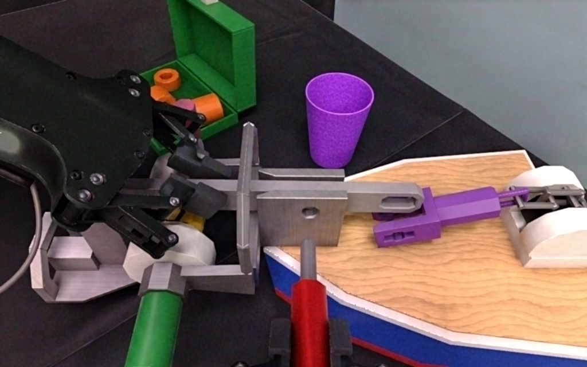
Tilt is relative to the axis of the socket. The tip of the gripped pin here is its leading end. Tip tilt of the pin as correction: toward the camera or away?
As correction, the tip should be tilted 12° toward the camera.
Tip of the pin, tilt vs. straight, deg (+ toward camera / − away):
-12°
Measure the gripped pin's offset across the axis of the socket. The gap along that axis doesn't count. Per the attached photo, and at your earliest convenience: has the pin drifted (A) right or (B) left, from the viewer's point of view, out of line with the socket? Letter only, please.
B
